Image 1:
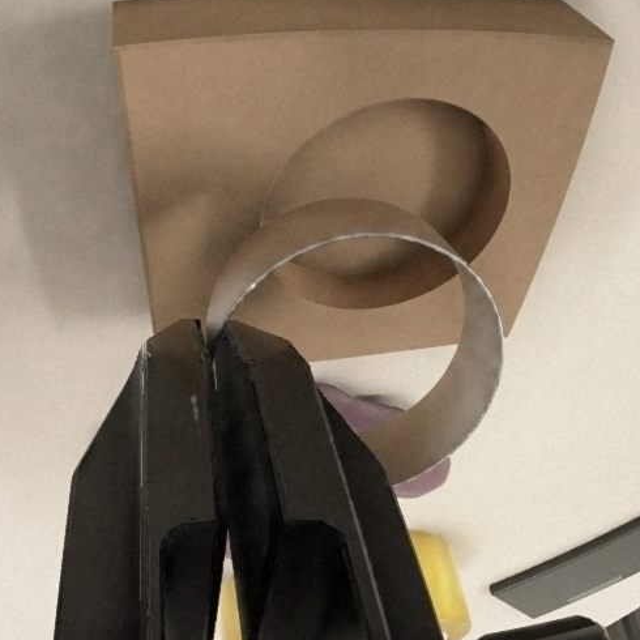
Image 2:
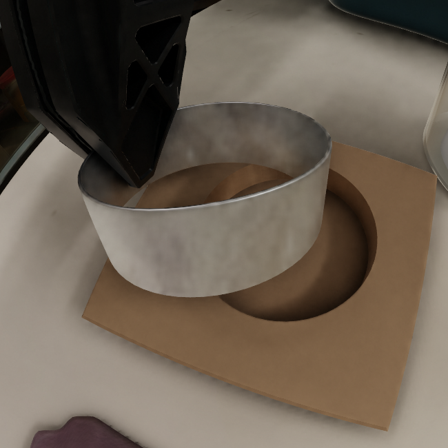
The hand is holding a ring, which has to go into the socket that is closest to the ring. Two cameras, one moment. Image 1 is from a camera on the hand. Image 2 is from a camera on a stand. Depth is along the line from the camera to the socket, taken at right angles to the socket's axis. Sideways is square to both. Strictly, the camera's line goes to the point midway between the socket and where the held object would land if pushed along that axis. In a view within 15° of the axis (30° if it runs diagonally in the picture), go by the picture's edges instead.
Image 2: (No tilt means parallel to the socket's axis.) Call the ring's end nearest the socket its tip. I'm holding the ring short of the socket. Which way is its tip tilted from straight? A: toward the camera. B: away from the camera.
A
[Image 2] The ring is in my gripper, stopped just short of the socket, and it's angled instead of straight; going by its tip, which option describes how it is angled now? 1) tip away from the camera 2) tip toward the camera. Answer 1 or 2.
2
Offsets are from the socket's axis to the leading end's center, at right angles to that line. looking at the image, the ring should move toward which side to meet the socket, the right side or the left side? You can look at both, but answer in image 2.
the right side
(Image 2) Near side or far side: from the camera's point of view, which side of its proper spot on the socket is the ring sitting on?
Near side
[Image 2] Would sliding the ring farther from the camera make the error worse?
No
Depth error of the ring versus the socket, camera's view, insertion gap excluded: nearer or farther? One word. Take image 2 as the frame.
nearer
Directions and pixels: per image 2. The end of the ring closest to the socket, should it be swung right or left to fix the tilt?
It should be swung right.
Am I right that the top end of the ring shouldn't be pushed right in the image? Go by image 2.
Yes
